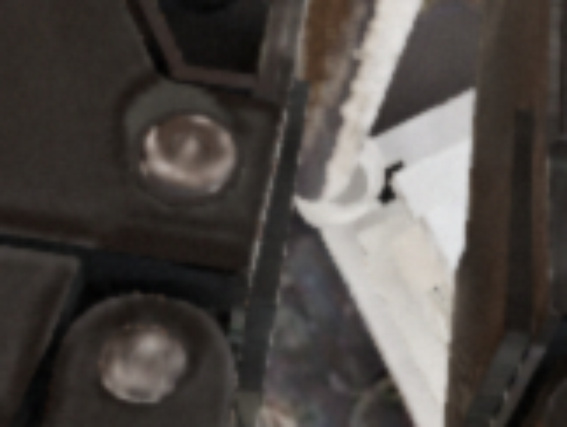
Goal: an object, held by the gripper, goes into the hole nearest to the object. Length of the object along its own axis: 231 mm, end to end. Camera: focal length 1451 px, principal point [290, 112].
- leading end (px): [316, 166]
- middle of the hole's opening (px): [342, 171]
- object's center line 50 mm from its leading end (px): [326, 124]
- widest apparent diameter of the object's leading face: 72 px
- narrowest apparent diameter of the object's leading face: 70 px
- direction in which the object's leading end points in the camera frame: [-0.02, 0.19, 0.98]
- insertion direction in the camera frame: [-0.01, 0.16, 0.99]
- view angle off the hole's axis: 7.3°
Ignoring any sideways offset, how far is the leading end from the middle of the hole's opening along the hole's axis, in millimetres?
Unclear from nearly end-on: roughly 5 to 40 mm. A side view would settle it.
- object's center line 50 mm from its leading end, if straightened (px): [325, 134]
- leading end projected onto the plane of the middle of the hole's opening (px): [313, 179]
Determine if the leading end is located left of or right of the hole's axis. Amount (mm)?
left, 6.8 mm
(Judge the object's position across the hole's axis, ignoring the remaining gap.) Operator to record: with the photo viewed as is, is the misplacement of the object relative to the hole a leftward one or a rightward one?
Leftward
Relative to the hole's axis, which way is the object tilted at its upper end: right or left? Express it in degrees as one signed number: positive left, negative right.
-0.2
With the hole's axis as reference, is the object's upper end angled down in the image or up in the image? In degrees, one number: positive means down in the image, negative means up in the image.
-2.1
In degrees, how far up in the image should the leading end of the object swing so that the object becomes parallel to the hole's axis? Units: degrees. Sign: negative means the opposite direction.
2.1
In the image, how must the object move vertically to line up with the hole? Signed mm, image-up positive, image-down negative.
+2.0 mm
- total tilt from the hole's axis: 2.1°
